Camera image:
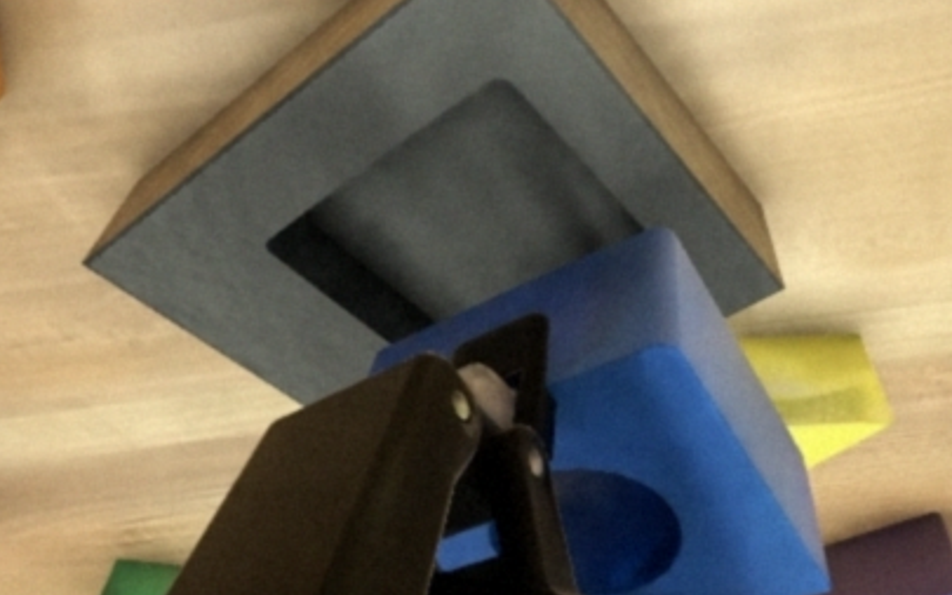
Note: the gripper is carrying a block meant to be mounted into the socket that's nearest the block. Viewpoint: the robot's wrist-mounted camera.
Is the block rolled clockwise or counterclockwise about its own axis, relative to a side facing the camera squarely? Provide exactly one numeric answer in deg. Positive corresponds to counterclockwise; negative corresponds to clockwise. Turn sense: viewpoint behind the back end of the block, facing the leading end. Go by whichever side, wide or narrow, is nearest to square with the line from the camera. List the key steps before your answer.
Across its leading end, its midline runs from (461, 456) to (742, 348)
Square to the camera, that would run from (434, 395) to (754, 416)
So it's rolled about 32° counterclockwise
=> +32
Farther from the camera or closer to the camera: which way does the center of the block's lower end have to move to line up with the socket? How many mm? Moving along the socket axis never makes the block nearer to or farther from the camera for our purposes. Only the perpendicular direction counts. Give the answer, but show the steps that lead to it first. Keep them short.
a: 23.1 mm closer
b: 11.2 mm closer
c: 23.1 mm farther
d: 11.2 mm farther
Leading end at (593, 405), socket at (484, 267)
Gap along the axis ≈ 35.0 mm
Pushed straight in, it lands at (591, 303)
Its miss has a component of 31.3 px farther from the camera
Scale that way ≈ 2.79 px/mm
Offset = 31.3 / 2.79 = 11.2 mm
=> b
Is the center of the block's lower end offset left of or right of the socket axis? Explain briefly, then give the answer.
Leading end at (593, 405), socket at (484, 267)
Gap along the axis ≈ 35.0 mm
Pushed straight in, it lands at (591, 303)
Its miss has a component of 108.4 px right
Scale that way ≈ 3.8 px/mm
Offset = 108.4 / 3.8 = 28.5 mm
=> Right
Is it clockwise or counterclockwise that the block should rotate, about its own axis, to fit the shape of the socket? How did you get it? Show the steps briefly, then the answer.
Across its leading end, its midline runs from (461, 456) to (742, 348)
Matched to the socket, that would run from (473, 468) to (732, 333)
So it's rolled about 7° clockwise
=> Counterclockwise
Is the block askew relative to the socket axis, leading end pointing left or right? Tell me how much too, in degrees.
Right, 4 degrees
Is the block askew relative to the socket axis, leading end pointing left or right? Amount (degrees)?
Right, 4 degrees
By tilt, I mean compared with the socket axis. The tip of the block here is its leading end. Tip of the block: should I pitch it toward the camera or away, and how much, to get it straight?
Toward, 8°
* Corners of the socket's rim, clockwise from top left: (258, 245), (500, 69), (697, 288), (473, 405)
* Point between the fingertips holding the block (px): (594, 435)
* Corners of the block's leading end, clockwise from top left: (369, 351), (666, 217), (805, 456), (540, 544)
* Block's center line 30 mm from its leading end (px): (587, 505)
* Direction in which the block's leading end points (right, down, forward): [0.05, -0.55, 0.83]
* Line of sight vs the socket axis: 42 degrees
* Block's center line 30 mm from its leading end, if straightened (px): (596, 518)
